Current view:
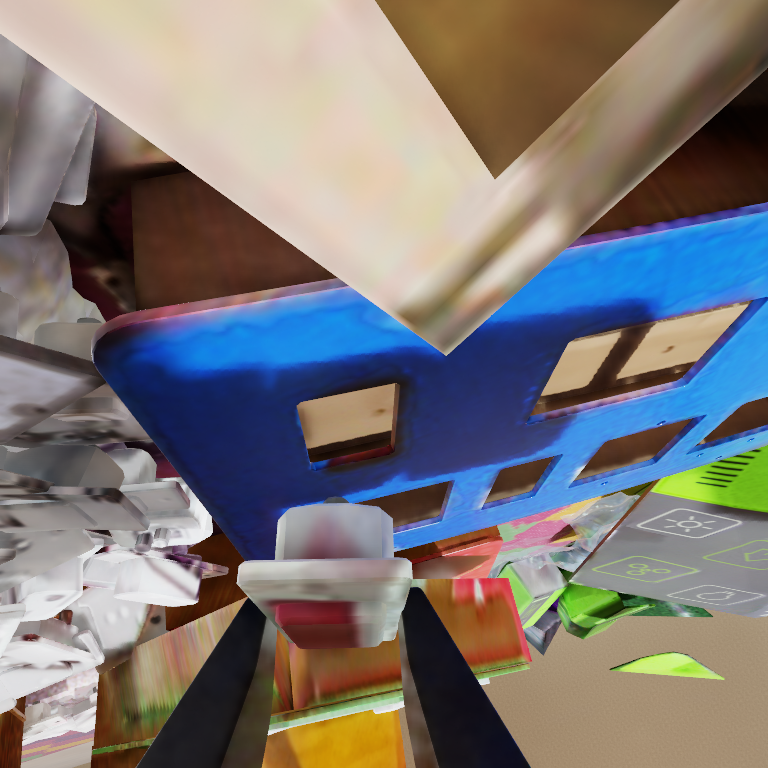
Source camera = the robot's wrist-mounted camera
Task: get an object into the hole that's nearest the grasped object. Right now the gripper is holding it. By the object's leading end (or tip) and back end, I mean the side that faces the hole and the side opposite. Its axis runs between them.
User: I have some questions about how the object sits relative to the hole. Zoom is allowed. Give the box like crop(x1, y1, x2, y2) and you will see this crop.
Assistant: crop(170, 330, 560, 720)
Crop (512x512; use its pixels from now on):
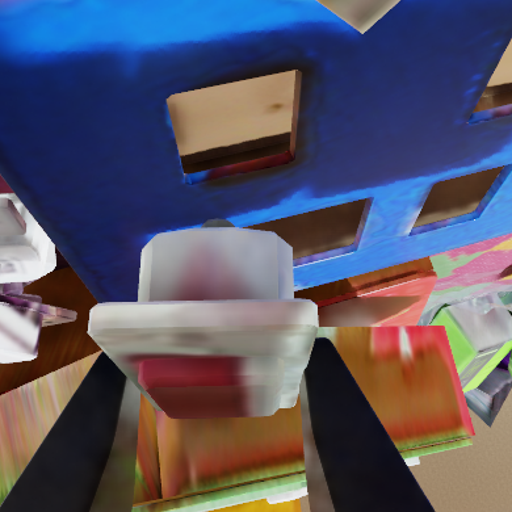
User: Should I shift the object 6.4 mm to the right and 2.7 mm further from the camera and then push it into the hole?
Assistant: No. Swing the object's back end 13° to the right, pivoting on its leading end. Then make that move, and push it straight in.
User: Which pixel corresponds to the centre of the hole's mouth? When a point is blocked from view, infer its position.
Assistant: (237, 132)
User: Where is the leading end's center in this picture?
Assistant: (220, 240)
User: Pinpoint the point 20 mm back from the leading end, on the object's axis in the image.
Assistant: (218, 388)
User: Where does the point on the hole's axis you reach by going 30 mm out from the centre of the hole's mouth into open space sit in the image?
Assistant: (284, 317)
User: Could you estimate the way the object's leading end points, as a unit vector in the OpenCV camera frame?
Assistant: [-0.03, -0.84, 0.54]
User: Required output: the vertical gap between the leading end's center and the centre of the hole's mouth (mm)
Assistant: 17.6 mm
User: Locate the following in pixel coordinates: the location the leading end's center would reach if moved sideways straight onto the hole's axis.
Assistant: (263, 235)
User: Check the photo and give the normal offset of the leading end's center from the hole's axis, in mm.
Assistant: 6.9 mm
